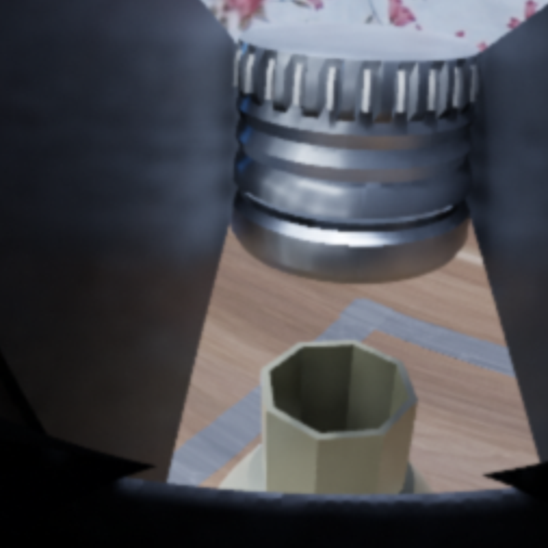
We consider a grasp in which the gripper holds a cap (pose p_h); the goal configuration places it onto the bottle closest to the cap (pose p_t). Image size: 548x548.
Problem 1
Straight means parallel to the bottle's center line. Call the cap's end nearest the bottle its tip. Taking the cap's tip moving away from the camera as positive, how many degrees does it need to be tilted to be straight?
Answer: 7°

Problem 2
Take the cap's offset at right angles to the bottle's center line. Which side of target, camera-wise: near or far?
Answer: Near.

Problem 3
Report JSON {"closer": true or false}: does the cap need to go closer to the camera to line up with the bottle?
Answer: {"closer": false}
